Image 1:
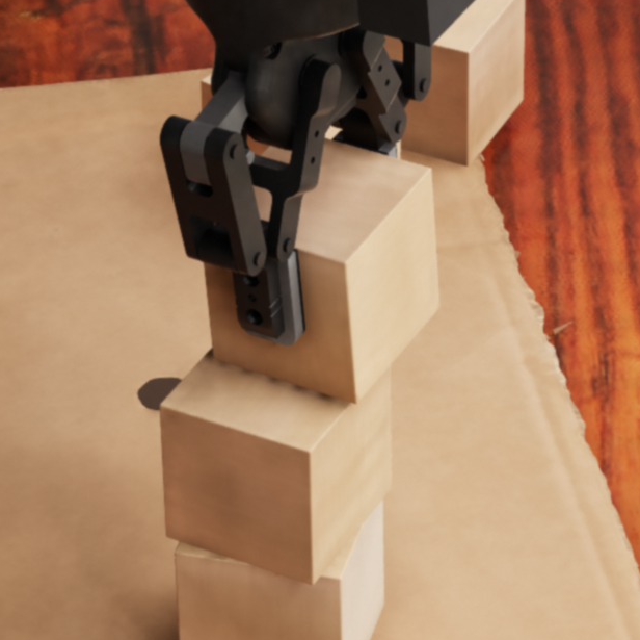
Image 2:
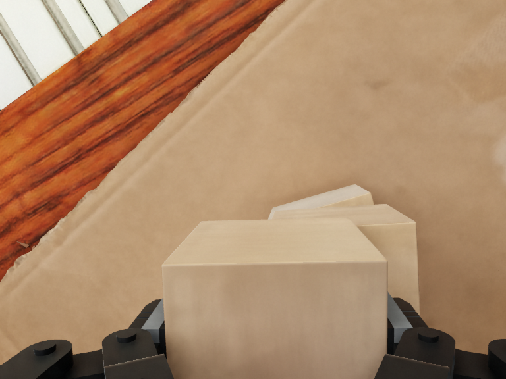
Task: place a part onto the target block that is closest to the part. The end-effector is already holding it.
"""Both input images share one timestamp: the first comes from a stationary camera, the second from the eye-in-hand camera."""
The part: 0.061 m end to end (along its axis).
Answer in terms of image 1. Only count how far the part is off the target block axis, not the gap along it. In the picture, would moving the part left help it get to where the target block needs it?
Yes

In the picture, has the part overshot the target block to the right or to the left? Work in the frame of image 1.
It has overshot to the right.

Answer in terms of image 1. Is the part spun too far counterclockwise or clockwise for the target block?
Clockwise

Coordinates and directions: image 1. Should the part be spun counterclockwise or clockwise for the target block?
Counterclockwise

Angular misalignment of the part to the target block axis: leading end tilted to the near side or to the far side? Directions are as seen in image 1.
Far side

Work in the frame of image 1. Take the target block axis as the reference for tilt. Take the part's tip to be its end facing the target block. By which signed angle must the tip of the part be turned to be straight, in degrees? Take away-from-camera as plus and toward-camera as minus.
-2°

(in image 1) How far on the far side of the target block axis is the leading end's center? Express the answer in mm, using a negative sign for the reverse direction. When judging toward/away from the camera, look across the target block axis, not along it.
21.3

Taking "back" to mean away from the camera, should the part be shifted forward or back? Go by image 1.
forward

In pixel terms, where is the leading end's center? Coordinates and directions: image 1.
[327, 333]

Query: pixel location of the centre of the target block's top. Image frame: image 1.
[275, 380]

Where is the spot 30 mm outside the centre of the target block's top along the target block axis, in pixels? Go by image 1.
[273, 309]

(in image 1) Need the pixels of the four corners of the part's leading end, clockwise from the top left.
[299, 265], [440, 307], [356, 405], [212, 359]

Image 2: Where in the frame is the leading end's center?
[276, 288]

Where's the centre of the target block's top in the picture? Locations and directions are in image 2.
[344, 296]

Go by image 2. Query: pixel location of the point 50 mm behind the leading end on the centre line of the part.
[276, 347]

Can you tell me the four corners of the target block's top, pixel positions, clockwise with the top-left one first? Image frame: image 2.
[265, 229], [417, 221], [423, 364], [275, 366]

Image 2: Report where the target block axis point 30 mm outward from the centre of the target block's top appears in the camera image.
[353, 326]

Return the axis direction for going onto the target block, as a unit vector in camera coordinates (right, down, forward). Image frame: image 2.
[0.11, -0.09, 0.99]

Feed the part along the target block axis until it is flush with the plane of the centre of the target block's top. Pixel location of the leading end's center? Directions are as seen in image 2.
[276, 285]

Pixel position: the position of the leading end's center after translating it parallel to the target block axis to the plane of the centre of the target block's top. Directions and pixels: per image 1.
[327, 342]

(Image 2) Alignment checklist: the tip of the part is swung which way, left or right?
left

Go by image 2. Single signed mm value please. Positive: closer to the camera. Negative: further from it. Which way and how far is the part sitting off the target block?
5.9

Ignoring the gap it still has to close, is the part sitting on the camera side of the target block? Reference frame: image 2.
Yes
